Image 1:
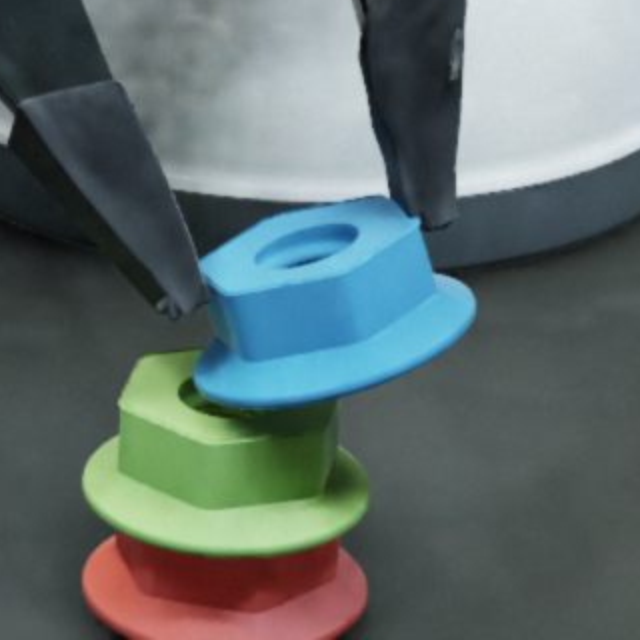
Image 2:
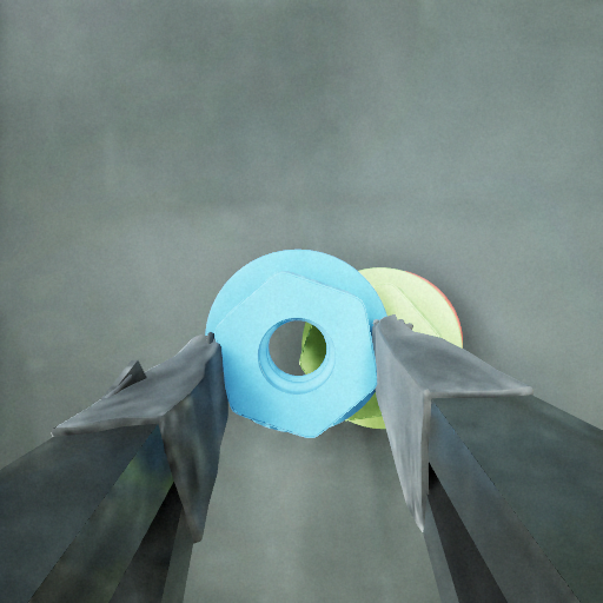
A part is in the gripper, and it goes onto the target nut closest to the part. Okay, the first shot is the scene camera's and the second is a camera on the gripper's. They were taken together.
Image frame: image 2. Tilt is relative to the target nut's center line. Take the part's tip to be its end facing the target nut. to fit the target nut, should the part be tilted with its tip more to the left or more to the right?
right
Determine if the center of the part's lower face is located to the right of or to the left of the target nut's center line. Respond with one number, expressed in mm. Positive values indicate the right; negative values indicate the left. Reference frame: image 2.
-12
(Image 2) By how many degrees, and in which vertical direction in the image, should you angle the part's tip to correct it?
7° down
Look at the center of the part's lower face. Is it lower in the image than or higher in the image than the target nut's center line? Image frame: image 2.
higher
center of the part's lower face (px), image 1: (336, 347)
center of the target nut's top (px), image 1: (231, 391)
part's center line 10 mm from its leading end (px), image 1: (313, 269)
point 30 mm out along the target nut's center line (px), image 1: (243, 156)
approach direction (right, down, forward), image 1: [-0.06, 0.91, 0.40]
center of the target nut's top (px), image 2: (367, 352)
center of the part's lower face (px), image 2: (297, 341)
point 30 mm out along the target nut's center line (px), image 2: (324, 369)
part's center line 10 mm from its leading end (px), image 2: (297, 352)
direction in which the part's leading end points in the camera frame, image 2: [0.01, -0.11, 0.99]
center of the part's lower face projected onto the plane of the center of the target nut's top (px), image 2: (308, 339)
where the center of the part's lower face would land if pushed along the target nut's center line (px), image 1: (333, 398)
